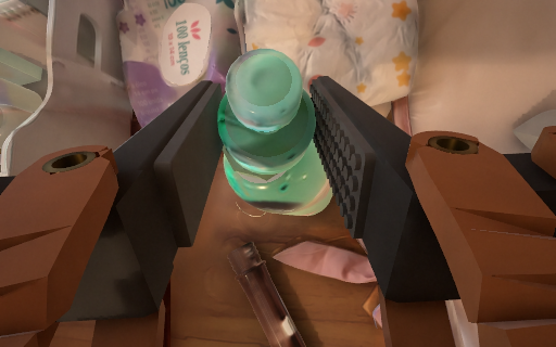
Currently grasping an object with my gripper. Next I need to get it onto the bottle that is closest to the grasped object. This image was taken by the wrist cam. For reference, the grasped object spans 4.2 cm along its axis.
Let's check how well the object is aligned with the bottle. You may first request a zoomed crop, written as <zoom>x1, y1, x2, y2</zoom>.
<zoom>140, 0, 370, 230</zoom>
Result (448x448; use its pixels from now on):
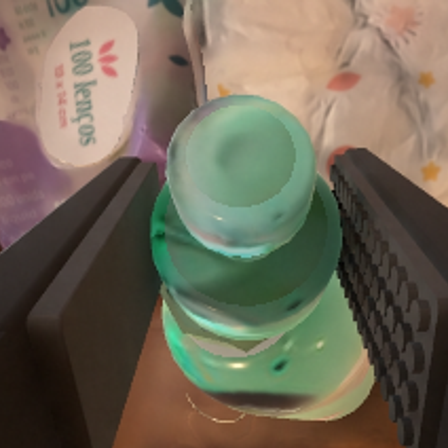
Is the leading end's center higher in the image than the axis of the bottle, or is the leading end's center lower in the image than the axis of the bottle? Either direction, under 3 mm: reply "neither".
neither
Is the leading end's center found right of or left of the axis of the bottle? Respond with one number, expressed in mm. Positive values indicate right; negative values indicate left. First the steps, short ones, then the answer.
Leading end at (248, 258), bottle at (220, 278)
Gap along the axis ≈ 4.9 mm
Pushed straight on, it lands at (254, 265)
Its miss has a component of 34.6 px right
Scale that way ≈ 4.53 px/mm
Offset = 34.6 / 4.53 = 7.6 mm
So: 7.6
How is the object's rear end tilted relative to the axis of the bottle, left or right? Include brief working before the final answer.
Leading end at (248, 258)
30 mm back along its center line: (243, 196)
If it were straight, that would be at (194, 198)
The difference has a component of 48.0 px right
At about 6.48 px/mm, that's 48.0 / 6.48 = 7.4 mm
Its rear end leans asin(7.4 / 30) = 14° that way, so its leading end points left
So: right
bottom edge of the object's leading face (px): (247, 341)
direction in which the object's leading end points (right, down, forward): [-0.01, 0.16, 0.99]
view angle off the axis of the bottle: 24 degrees
